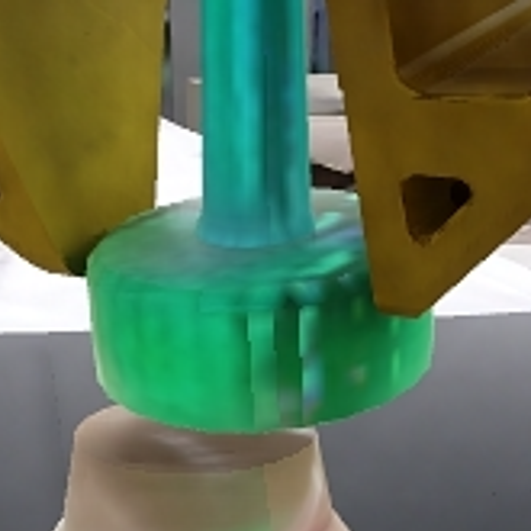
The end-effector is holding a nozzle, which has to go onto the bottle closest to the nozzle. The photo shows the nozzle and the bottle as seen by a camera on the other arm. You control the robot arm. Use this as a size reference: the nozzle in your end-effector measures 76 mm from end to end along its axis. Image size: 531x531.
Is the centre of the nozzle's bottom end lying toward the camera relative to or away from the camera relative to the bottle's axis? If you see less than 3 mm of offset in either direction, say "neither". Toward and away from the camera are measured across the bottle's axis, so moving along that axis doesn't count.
neither
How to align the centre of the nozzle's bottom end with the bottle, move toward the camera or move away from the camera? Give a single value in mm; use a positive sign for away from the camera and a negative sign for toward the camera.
1
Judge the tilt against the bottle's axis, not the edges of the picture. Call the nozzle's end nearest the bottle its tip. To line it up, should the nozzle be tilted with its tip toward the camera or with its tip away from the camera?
Tilt it 6° with its tip toward the camera.
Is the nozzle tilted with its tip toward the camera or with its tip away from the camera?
It's tilted 6° with its tip away from the camera.
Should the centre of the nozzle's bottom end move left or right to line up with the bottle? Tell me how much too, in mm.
Left, 7 mm
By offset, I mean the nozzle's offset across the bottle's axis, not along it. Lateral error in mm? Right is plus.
7 mm
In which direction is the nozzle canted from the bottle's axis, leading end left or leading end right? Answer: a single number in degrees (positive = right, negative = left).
4
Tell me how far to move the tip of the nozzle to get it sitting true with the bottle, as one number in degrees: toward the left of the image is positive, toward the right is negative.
4°
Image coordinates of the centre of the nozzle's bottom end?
(264, 363)
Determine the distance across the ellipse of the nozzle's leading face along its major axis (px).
335 px
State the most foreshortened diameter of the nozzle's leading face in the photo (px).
134 px
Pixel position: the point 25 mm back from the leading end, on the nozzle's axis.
(247, 83)
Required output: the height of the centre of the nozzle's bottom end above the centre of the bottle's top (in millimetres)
7 mm
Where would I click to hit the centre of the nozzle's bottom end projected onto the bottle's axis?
(194, 360)
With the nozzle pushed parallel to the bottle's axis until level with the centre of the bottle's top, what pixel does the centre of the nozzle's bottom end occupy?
(263, 432)
